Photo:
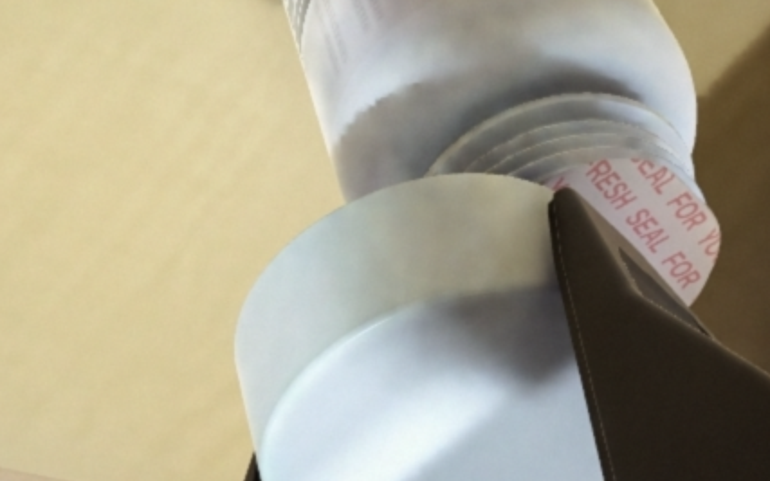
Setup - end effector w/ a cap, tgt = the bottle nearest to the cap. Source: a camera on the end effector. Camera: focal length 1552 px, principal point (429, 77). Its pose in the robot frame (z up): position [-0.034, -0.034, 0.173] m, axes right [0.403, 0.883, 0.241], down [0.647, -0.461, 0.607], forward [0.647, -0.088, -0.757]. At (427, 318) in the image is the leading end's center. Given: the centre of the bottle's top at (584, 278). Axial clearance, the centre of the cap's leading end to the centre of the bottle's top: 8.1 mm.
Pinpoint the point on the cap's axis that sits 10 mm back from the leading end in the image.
(449, 384)

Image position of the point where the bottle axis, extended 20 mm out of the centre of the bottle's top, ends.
(639, 402)

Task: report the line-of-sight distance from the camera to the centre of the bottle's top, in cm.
19.4 cm

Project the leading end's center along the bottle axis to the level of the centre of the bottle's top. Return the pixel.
(410, 268)

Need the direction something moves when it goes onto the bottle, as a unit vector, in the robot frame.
[0.00, 0.00, -1.00]

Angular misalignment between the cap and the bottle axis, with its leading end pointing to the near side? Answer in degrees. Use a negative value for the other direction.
0

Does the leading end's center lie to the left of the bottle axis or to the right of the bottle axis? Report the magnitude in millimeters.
19.1 mm left

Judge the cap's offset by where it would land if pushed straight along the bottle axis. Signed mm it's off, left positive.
19.1 mm

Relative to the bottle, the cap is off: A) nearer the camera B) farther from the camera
A

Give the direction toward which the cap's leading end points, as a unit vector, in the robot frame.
[0.00, 0.00, -1.00]

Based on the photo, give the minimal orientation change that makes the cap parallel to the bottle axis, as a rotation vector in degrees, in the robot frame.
[0, 0, 0]

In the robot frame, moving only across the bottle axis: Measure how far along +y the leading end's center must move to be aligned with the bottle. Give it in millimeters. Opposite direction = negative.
17.1
